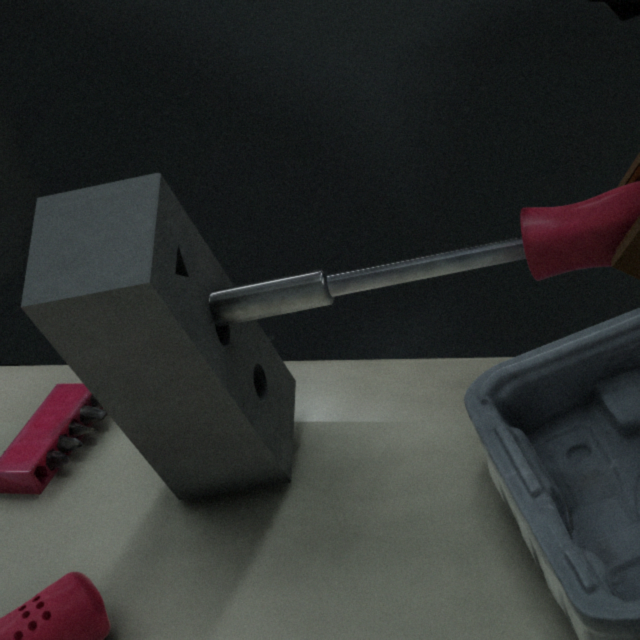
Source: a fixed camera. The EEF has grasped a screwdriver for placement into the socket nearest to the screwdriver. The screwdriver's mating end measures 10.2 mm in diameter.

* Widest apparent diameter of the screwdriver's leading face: 37 px
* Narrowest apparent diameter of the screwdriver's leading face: 12 px
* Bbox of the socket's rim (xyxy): [214, 306, 230, 346]
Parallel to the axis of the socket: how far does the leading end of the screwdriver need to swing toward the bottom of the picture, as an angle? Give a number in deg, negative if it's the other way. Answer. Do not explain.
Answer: -1
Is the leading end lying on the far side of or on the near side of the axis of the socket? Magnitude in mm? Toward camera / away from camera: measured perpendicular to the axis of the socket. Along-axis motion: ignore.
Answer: 3.6 mm to the near side
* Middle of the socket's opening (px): (222, 326)
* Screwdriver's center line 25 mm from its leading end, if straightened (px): (300, 292)
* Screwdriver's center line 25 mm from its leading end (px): (300, 291)
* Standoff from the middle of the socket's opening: 0.2 mm
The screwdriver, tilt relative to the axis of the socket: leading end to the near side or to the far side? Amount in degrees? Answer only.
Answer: 1 deg to the near side
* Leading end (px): (215, 308)
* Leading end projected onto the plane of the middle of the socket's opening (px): (214, 308)
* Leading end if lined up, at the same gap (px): (223, 326)
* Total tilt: 1 deg
